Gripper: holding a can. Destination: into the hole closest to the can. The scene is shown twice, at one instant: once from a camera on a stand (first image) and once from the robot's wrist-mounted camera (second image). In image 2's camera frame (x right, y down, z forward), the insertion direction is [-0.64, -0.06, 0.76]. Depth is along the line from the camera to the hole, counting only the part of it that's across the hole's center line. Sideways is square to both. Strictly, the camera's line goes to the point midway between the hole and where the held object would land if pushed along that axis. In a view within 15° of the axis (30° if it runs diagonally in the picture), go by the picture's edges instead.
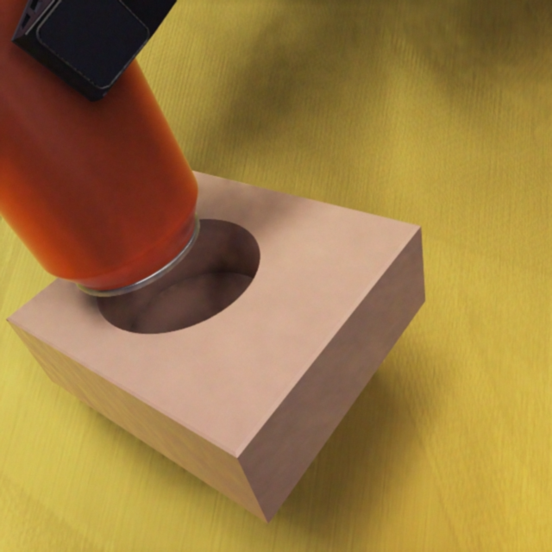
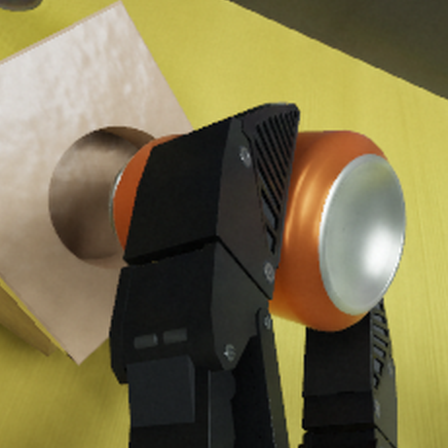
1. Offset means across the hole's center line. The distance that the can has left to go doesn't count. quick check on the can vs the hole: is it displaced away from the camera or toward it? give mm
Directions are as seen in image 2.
away from the camera, 11 mm
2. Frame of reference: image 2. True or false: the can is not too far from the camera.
False
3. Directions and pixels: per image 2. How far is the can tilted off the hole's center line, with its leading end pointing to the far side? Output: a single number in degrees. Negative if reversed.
-7
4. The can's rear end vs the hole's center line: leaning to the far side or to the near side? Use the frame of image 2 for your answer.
Far side
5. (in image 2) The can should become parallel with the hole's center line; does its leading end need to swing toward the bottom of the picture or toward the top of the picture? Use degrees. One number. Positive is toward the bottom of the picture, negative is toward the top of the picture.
1
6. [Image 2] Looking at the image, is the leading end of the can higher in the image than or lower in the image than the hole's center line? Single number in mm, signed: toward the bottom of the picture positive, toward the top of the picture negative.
1
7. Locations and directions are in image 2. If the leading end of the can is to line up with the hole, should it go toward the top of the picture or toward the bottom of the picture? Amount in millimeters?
1 mm up
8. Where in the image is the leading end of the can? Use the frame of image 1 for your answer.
[137, 247]
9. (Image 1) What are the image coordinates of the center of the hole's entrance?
[177, 270]
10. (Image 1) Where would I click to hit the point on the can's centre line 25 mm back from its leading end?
[105, 198]
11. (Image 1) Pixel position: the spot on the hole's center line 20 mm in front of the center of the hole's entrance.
[161, 233]
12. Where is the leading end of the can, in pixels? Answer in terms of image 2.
[159, 204]
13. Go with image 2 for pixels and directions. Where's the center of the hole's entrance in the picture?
[123, 198]
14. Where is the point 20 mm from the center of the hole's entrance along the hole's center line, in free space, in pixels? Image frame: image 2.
[141, 200]
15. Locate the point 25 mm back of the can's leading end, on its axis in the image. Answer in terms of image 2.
[192, 209]
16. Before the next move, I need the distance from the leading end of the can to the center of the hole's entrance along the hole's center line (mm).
16
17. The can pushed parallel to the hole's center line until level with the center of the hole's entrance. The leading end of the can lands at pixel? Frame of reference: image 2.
[144, 202]
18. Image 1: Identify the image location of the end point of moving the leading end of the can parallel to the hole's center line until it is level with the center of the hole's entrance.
[151, 277]
